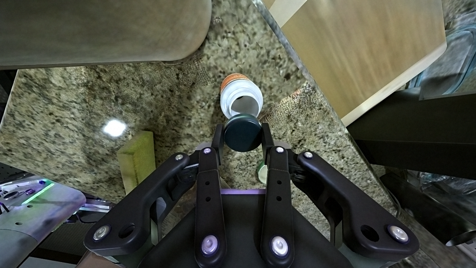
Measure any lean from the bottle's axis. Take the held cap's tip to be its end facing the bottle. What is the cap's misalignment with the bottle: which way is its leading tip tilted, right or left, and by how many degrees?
Right, 6.7 degrees
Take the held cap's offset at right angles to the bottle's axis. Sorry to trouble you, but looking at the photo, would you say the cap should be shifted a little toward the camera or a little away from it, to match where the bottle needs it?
toward
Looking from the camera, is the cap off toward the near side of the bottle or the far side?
Far side
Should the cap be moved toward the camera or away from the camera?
toward the camera
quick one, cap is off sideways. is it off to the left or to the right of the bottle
to the left
